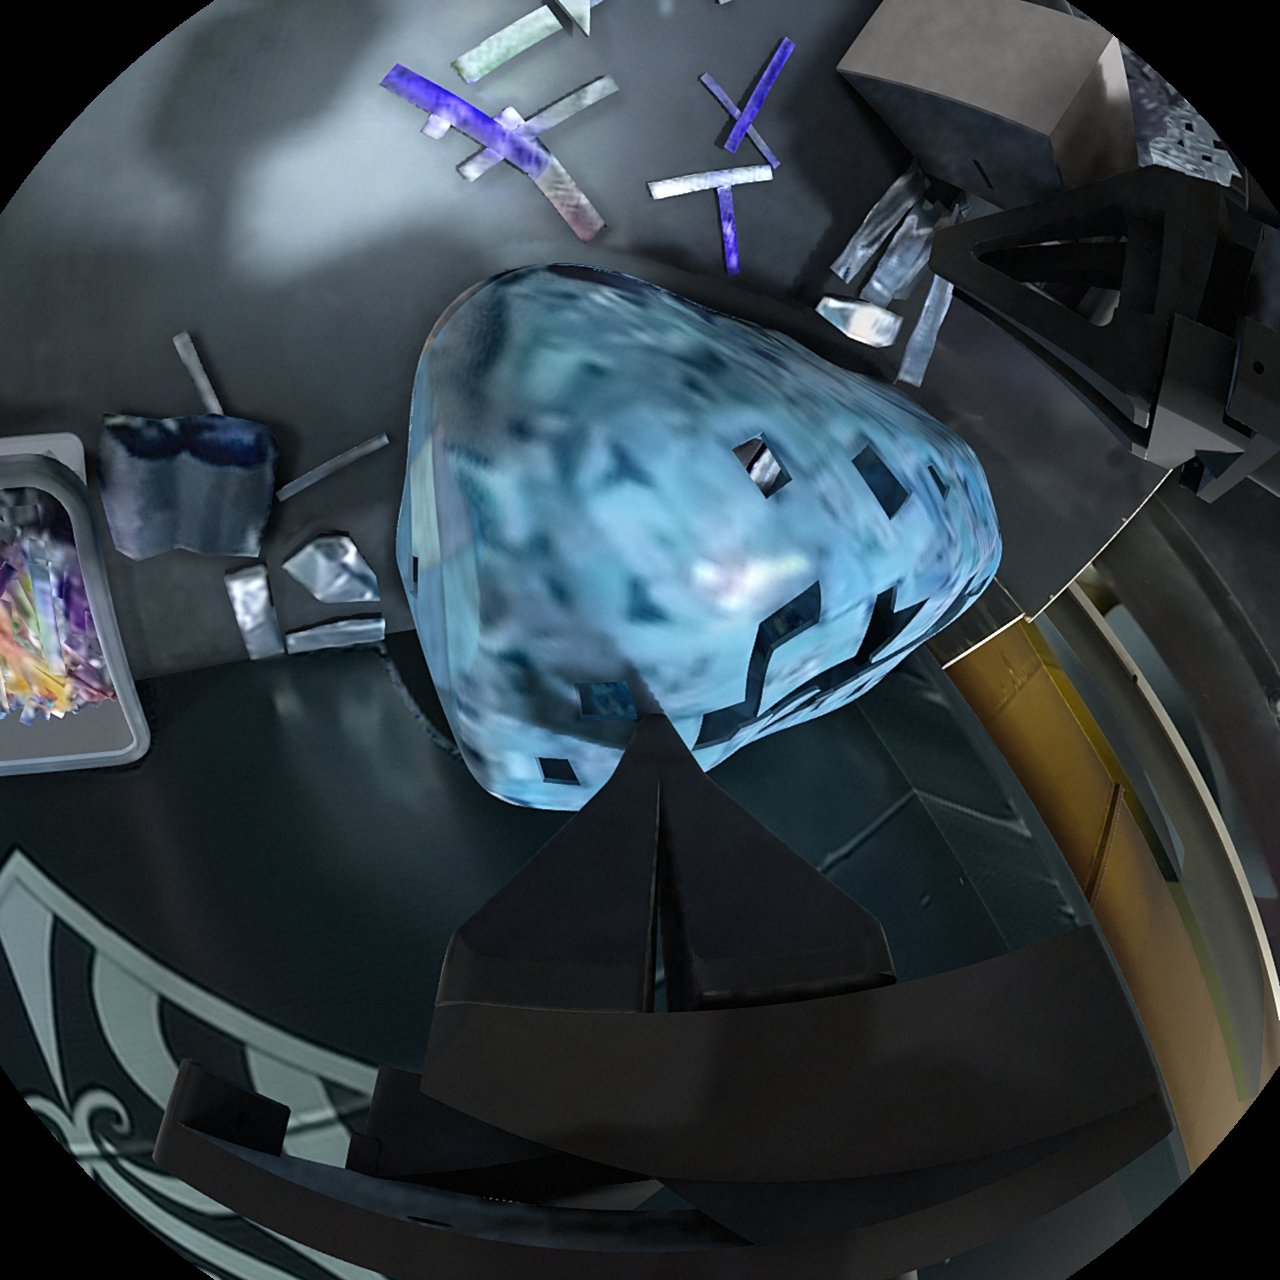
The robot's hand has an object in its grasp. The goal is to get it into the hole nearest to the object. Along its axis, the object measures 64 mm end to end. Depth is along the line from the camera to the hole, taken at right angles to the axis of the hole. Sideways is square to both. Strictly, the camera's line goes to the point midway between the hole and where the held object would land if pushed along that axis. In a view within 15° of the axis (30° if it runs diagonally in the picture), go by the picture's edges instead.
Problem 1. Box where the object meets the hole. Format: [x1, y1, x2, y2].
[790, 80, 1090, 380]
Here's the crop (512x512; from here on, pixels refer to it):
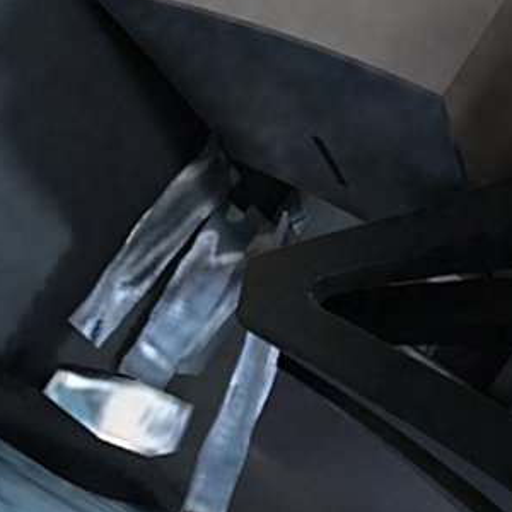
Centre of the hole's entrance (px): (330, 162)
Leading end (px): (298, 233)
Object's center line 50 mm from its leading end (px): (225, 456)
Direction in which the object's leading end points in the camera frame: [0.27, -0.82, -0.51]
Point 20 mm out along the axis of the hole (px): (281, 234)
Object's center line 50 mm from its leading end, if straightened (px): (165, 426)

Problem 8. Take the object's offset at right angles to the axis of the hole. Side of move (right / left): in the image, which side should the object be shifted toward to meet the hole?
Left

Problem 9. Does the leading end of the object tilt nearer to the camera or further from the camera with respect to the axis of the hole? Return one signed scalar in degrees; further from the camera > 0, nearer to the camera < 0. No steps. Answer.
9.2

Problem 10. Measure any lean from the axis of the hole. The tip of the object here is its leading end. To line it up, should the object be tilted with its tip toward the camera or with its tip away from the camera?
Tilt it 9.2° with its tip toward the camera.

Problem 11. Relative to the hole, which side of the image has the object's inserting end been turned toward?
Left
